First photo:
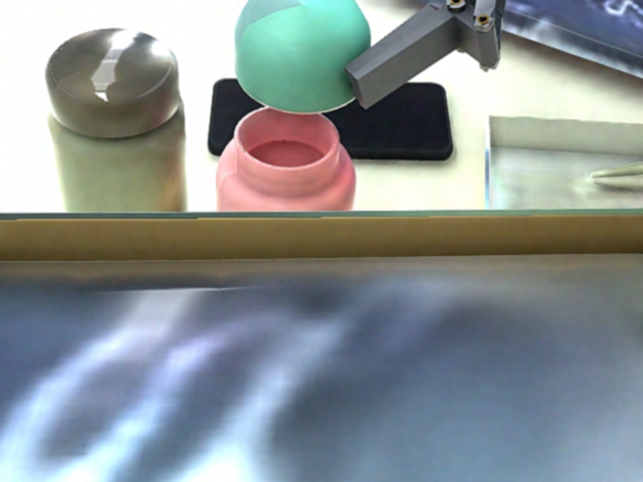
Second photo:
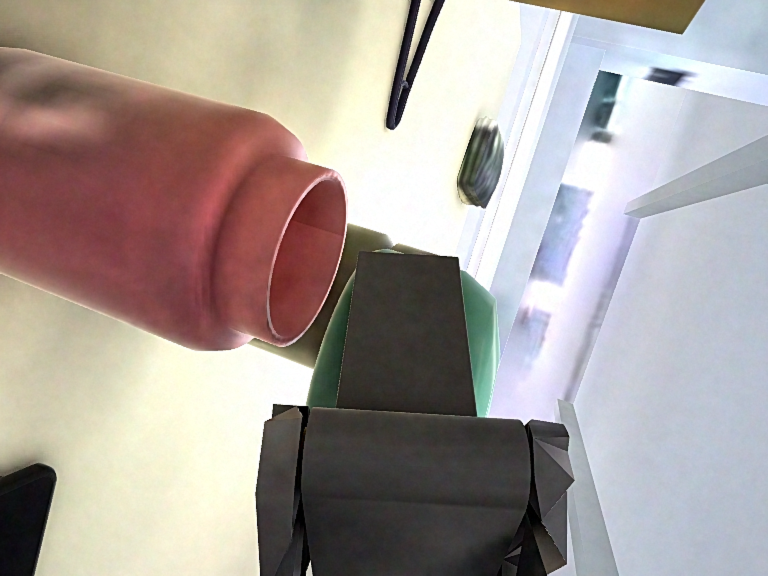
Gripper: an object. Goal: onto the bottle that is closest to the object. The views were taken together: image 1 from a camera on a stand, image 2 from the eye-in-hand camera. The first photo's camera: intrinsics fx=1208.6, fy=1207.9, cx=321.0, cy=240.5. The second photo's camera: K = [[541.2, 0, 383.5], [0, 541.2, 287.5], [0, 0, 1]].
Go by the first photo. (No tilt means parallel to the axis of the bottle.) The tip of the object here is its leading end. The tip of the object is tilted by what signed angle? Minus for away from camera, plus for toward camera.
-4°
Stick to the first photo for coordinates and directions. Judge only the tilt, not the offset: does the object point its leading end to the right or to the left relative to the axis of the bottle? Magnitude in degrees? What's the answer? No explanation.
Right, 1°
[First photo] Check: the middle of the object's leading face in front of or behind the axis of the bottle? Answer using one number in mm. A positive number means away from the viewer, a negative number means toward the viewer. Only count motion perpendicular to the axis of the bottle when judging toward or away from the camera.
25.9
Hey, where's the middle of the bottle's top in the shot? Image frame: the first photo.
(286, 136)
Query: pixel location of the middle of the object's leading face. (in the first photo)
(302, 69)
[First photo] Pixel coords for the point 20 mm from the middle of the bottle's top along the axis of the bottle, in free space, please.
(287, 105)
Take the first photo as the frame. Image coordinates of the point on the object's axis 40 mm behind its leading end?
(302, 6)
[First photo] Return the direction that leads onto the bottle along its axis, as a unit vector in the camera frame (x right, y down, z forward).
[-0.03, 0.74, 0.67]
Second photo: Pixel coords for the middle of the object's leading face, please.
(351, 369)
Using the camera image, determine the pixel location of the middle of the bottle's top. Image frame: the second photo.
(310, 260)
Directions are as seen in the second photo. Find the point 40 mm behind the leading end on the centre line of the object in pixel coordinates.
(486, 409)
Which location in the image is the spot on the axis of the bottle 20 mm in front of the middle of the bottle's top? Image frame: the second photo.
(369, 280)
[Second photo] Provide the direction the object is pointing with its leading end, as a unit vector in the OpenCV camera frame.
[-0.94, -0.24, 0.23]
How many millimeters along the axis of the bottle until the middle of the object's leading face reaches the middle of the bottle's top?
24.5 mm
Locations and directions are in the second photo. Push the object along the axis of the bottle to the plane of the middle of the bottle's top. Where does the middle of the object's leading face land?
(278, 341)
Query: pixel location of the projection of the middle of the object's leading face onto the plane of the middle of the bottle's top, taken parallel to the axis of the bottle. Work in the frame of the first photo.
(301, 107)
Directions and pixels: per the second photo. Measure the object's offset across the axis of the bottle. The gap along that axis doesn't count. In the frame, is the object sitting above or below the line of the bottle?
Below
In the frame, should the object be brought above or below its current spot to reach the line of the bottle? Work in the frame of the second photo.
Above
